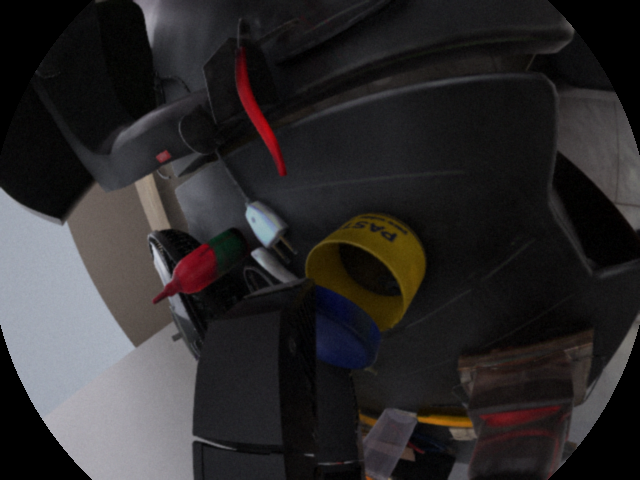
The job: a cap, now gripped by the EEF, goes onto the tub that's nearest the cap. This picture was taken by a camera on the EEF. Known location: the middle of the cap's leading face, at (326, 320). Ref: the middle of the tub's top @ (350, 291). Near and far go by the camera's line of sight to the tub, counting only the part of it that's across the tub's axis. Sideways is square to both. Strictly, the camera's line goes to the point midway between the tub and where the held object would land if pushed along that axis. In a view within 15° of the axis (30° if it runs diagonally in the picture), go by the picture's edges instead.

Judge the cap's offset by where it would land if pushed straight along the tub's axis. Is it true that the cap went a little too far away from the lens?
Yes

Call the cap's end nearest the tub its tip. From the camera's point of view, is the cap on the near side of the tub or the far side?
The far side.

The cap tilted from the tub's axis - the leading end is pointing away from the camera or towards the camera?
Towards

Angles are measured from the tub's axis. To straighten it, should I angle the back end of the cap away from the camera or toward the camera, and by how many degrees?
Toward the camera, 5 degrees
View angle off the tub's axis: 50°
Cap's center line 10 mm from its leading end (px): (318, 334)
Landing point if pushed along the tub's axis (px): (339, 305)

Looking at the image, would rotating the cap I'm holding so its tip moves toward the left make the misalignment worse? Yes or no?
Yes

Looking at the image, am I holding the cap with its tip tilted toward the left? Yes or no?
Yes
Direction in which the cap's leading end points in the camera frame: [0.46, -0.59, 0.66]
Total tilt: 11°
